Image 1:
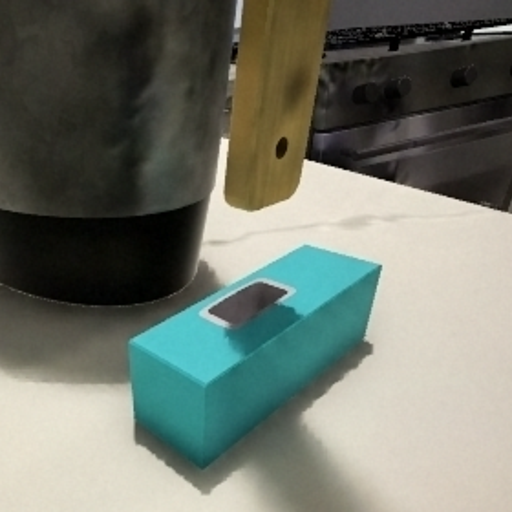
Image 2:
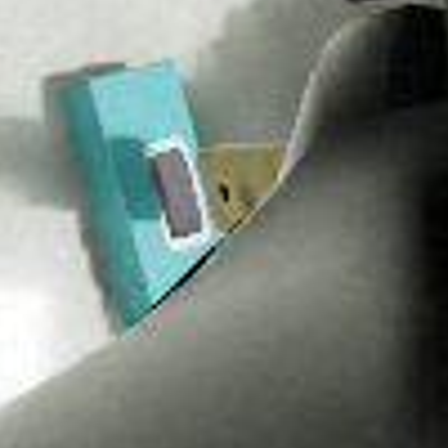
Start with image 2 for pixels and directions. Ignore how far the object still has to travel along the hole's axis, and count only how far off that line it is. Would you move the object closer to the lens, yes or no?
No
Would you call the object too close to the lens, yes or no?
Yes
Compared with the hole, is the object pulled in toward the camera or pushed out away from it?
Pulled in
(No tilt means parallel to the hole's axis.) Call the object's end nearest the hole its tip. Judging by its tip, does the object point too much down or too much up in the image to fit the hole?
up
